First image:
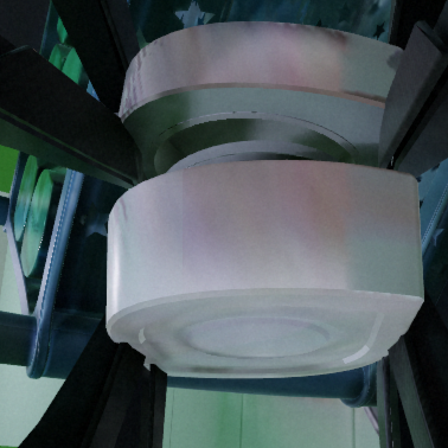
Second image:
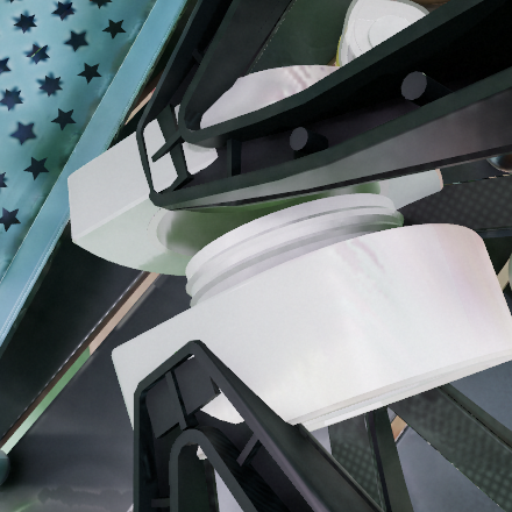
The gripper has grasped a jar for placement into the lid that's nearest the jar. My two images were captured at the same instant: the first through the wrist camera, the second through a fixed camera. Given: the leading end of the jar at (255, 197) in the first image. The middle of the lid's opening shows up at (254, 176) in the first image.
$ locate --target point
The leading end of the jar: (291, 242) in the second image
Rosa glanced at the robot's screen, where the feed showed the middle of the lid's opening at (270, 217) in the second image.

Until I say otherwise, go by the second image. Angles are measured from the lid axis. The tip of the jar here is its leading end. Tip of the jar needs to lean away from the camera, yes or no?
Yes
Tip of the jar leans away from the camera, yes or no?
No
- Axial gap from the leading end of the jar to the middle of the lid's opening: 0.53 cm
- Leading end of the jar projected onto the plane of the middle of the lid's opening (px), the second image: (284, 213)
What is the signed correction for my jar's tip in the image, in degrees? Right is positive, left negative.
6°
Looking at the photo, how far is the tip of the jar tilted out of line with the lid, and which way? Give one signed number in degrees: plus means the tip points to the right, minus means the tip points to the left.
-6°
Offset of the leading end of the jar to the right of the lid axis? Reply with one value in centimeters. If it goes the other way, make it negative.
0.24
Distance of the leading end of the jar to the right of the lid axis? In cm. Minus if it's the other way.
0.24
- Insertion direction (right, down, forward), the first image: [0.09, -0.97, 0.23]
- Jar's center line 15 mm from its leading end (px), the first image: (257, 273)
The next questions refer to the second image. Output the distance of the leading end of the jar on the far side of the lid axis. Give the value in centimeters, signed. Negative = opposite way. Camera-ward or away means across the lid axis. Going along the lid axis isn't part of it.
-0.06
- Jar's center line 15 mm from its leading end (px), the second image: (320, 329)
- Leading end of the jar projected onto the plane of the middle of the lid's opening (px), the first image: (258, 170)
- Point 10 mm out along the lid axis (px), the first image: (250, 225)
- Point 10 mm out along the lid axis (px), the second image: (282, 273)
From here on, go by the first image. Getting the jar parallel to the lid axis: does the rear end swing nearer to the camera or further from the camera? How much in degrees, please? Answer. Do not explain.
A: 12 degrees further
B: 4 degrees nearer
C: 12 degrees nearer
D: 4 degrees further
D
